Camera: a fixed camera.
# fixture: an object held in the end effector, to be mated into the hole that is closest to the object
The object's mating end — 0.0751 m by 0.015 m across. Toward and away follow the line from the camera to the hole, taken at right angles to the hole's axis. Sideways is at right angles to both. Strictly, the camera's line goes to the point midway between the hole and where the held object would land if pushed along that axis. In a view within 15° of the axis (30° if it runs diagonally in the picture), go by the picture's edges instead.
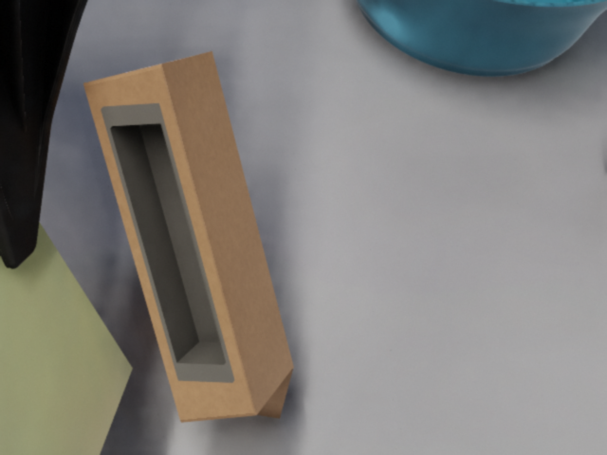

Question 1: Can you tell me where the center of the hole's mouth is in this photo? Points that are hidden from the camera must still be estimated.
(169, 247)
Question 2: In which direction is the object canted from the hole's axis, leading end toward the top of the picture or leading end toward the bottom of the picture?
Up
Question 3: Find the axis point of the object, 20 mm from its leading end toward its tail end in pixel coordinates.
(29, 333)
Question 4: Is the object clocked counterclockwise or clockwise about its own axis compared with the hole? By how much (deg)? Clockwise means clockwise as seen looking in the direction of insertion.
0°
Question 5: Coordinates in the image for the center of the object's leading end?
(55, 283)
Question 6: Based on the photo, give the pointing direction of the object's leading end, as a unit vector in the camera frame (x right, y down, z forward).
[0.16, -0.63, 0.76]
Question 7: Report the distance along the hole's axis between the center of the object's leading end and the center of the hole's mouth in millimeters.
17.3 mm
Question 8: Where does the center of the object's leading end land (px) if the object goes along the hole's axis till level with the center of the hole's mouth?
(86, 265)
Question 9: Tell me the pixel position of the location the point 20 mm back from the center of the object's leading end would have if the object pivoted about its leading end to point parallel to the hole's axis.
(15, 307)
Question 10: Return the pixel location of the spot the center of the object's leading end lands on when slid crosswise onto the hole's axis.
(142, 265)
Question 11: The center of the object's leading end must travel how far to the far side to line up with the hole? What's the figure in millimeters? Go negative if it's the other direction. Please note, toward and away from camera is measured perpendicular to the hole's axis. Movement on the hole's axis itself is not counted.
-27.8
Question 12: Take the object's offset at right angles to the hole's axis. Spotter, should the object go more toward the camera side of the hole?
Yes
